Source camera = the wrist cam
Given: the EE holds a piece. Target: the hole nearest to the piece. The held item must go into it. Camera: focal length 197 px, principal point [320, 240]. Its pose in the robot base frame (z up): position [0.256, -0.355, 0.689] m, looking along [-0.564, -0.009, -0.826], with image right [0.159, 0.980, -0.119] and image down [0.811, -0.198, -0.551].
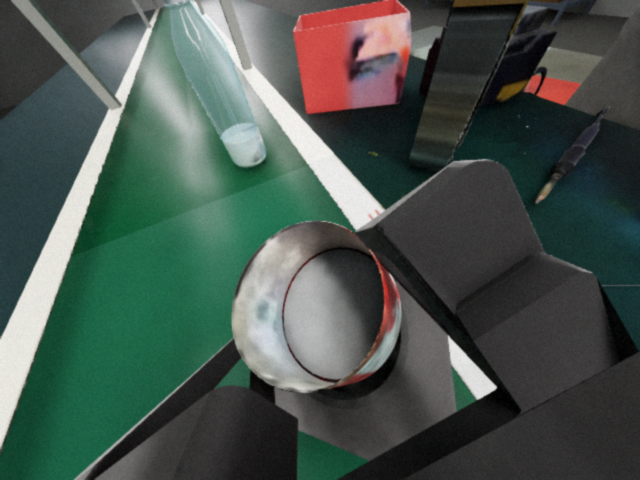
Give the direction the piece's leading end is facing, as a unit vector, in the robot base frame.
[0.01, 0.41, -0.91]
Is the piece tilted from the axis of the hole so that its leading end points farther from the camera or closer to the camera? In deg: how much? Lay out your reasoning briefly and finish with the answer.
Leading end at [333, 305]
30 mm back along its center line: [307, 295]
If it were straight, that would be at [311, 296]
The difference has a component of 5.0 px farther from the camera
At about 1.61 px/mm, that's 5.0 / 1.61 = 3.1 mm
Its back end leans asin(3.1 / 30) = 6° that way, so its leading end points closer to the camera
So: 6 degrees closer
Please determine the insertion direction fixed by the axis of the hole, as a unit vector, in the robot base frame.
[-0.04, 0.33, -0.94]
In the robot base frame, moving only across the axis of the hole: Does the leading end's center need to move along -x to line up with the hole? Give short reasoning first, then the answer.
Move down in the image ≈ 10.9 mm, along [0.86, -0.46, -0.20]
Move farther from the camera ≈ 1.4 mm, along [-0.50, -0.82, -0.27]
x: 10.9 × 0.86 + 1.4 × -0.5 = 8.7 mm
So: No
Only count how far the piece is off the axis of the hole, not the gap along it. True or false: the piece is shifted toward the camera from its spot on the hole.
True
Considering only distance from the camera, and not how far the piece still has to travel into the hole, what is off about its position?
It is too close to the camera
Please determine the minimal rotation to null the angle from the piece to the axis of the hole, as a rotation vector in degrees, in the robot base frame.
[-5, 3, 1]
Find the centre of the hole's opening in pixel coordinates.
[335, 324]
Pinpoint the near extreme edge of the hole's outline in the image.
[400, 346]
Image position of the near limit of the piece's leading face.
[401, 325]
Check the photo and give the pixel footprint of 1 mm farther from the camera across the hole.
1.3
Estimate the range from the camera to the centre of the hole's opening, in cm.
15.1 cm
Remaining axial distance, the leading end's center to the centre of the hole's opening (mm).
16.2 mm
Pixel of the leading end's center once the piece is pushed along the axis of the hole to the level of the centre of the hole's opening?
[341, 309]
